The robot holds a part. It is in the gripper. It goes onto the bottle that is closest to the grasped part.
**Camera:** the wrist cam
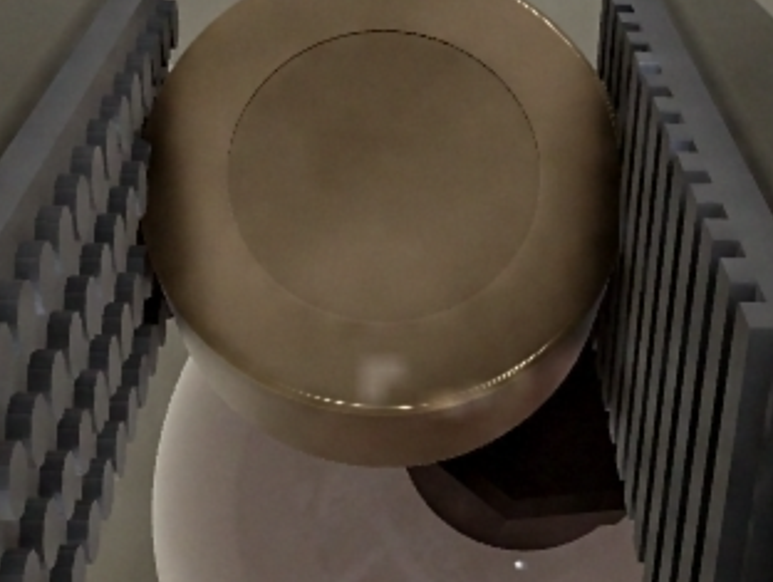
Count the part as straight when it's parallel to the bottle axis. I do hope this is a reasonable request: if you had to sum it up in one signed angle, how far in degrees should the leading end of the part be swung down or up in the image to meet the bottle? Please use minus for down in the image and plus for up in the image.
+4°
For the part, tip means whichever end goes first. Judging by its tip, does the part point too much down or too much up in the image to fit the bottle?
down
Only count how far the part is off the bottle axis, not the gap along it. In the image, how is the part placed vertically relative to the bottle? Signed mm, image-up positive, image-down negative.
+5.3 mm
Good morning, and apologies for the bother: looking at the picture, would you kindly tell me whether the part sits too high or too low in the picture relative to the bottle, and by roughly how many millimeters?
Too high, by 5.3 mm
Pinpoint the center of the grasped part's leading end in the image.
[385, 260]
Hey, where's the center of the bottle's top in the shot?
[553, 361]
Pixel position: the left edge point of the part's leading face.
[168, 259]
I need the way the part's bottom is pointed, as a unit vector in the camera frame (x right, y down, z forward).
[-0.02, 0.24, 0.97]
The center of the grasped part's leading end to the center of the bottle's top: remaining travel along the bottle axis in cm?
Unclear when looking along the axis: about 0.50 to 1.70 cm. A look from the side would settle it.
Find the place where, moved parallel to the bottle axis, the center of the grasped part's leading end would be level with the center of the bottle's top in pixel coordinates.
[386, 288]
